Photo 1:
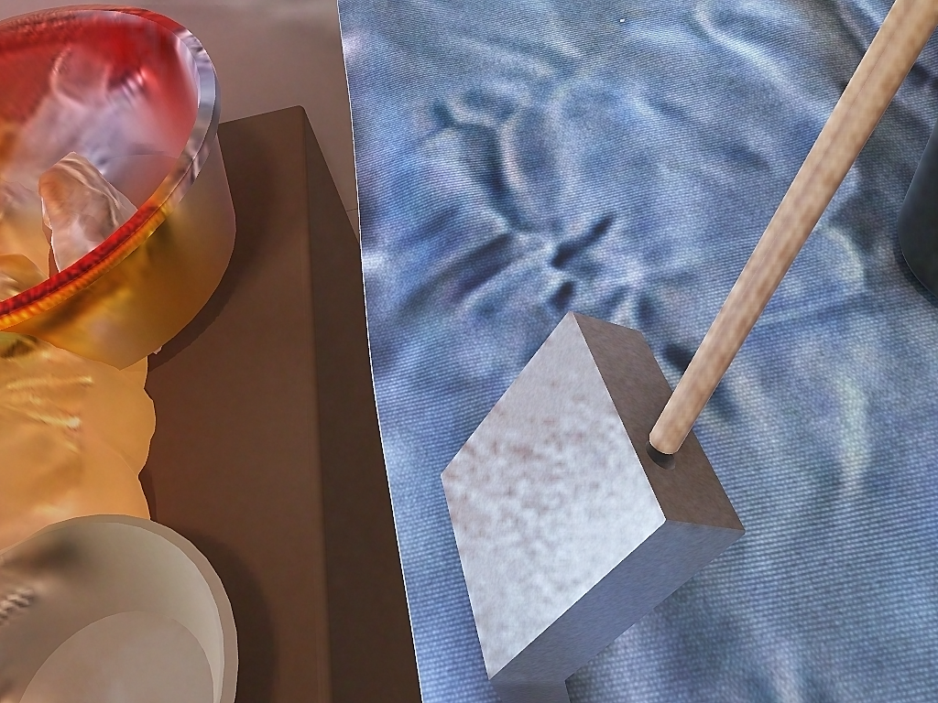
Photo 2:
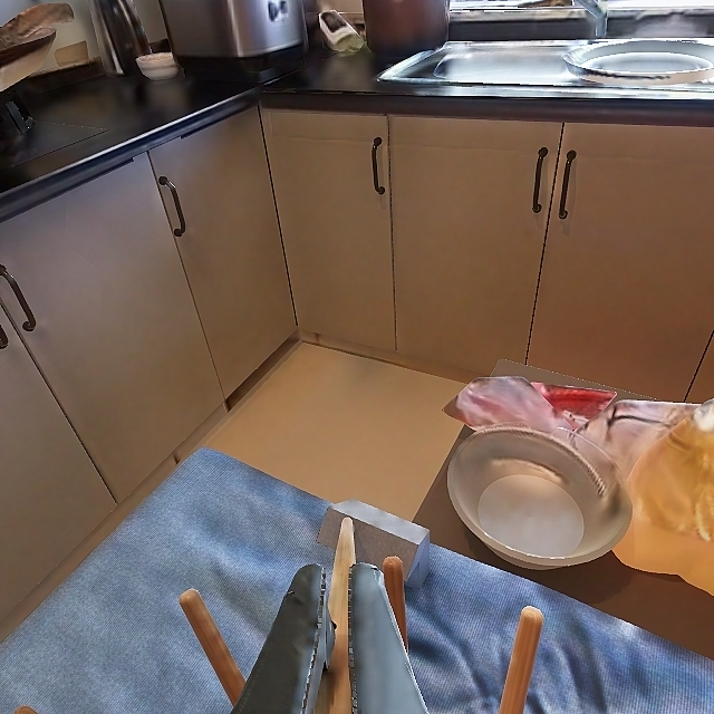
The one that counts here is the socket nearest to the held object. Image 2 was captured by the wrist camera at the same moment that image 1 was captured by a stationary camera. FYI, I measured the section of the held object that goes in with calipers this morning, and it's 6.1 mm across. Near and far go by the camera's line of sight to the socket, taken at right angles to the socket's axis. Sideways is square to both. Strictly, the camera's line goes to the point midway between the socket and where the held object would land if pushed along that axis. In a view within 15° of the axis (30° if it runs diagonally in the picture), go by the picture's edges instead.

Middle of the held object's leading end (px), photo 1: (660, 447)
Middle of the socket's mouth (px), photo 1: (660, 454)
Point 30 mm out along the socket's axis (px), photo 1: (771, 346)
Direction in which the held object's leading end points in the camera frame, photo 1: [-0.35, 0.83, 0.43]
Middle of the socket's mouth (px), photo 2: (348, 528)
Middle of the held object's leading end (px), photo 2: (347, 522)
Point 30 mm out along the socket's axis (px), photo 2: (334, 536)
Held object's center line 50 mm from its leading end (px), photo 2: (346, 535)
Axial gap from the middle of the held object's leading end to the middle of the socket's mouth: 3.2 mm
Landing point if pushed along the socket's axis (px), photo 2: (348, 521)
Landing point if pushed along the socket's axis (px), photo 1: (649, 458)
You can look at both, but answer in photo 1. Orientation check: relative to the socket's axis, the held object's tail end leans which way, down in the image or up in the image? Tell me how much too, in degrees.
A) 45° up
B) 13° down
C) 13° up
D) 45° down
C
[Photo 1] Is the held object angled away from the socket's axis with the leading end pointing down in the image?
Yes
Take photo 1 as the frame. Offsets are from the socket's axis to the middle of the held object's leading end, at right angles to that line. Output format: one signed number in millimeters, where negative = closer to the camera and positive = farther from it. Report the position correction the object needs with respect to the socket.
3.5
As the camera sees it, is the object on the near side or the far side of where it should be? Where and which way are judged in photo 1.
the near side
